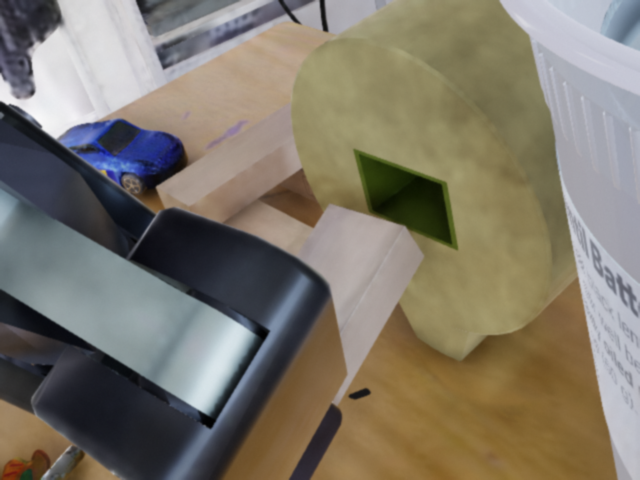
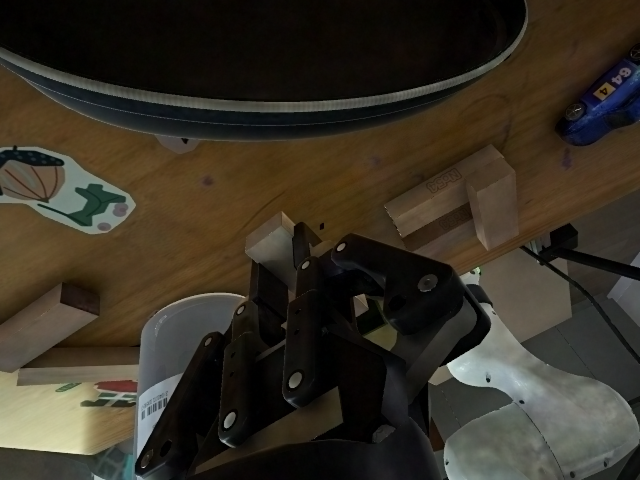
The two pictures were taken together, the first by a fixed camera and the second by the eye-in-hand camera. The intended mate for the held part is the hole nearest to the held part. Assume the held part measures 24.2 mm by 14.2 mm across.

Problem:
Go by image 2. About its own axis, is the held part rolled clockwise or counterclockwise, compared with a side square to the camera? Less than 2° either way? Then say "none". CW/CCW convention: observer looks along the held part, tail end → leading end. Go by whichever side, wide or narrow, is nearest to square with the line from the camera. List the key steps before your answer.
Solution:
Across its leading end, its midline runs from (333, 321) to (366, 301)
Square to the camera, that would run from (336, 326) to (363, 296)
So it's rolled about 24° clockwise
Final answer: Clockwise
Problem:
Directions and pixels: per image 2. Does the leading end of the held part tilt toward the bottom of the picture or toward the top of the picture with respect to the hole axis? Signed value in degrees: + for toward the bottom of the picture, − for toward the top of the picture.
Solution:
+16
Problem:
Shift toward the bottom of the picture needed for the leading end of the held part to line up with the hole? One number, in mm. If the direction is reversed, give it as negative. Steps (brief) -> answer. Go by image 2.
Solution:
Leading end at (350, 311), hole at (357, 320)
Gap along the axis ≈ 11.0 mm
Pushed straight in, it lands at (356, 317)
Its miss has a component of 3.8 px toward the top of the picture
Scale that way ≈ 1.56 px/mm
Offset = 3.8 / 1.56 = 2.4 mm
Final answer: +2.4
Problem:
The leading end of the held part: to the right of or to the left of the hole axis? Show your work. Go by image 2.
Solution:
Leading end at (350, 311), hole at (357, 320)
Gap along the axis ≈ 11.0 mm
Pushed straight in, it lands at (356, 317)
Its miss has a component of 1.1 px left
Scale that way ≈ 1.54 px/mm
Offset = 1.1 / 1.54 = 0.7 mm
Final answer: Left
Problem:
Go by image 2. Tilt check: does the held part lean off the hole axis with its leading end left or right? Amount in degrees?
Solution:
13° right
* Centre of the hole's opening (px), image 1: (404, 198)
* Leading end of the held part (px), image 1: (376, 229)
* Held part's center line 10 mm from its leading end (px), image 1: (357, 261)
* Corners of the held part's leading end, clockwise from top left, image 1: (329, 202), (405, 225), (425, 256), (351, 232)
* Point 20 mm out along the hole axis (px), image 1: (350, 241)
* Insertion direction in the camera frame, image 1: [0.72, -0.55, 0.42]
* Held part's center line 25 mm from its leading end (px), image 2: (324, 287)
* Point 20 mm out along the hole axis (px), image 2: (345, 310)
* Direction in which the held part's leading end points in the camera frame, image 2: [0.61, 0.62, 0.50]
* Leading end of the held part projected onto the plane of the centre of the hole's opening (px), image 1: (405, 206)
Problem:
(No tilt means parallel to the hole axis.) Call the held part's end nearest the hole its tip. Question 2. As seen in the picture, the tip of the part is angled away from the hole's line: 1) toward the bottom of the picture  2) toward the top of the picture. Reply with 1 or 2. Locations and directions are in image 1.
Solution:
2
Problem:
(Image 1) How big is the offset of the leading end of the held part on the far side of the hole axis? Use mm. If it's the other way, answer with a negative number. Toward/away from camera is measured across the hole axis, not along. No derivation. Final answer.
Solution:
+1.8
